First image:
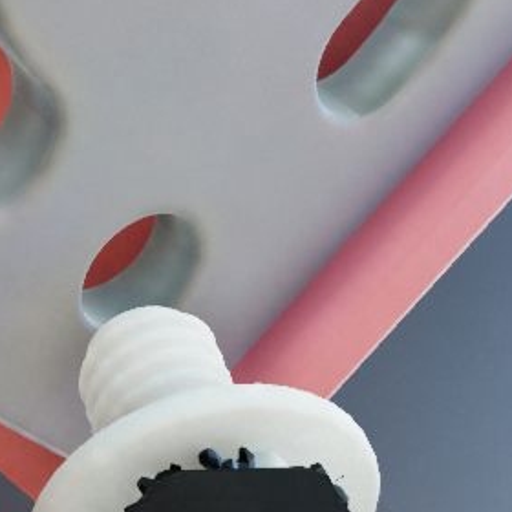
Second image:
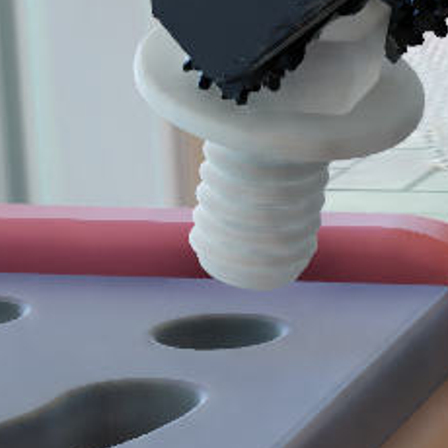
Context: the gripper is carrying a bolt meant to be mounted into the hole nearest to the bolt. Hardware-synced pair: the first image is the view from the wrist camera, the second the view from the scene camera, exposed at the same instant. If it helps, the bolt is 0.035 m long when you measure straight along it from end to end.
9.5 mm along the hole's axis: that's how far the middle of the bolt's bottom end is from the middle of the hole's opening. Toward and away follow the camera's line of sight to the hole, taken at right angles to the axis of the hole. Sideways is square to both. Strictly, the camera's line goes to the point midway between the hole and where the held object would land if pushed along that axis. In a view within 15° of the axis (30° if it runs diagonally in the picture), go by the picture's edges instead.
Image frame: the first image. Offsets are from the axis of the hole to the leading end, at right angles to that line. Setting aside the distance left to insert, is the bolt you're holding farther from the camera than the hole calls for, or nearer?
Nearer

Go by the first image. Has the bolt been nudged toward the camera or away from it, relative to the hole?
Toward it

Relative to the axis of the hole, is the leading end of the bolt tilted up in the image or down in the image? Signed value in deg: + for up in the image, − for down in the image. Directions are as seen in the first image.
17

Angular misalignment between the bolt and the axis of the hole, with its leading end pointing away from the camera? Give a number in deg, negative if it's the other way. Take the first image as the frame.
10
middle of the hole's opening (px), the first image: [142, 275]
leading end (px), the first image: [145, 351]
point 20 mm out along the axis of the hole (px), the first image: [251, 379]
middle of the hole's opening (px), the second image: [219, 332]
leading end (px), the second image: [249, 262]
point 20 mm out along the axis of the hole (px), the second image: [208, 170]
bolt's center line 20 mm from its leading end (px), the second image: [274, 114]
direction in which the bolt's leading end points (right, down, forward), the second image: [-0.15, 0.88, 0.46]
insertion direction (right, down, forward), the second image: [0.06, 0.98, 0.21]
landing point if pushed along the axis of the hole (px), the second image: [254, 339]
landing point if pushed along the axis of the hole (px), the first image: [96, 302]
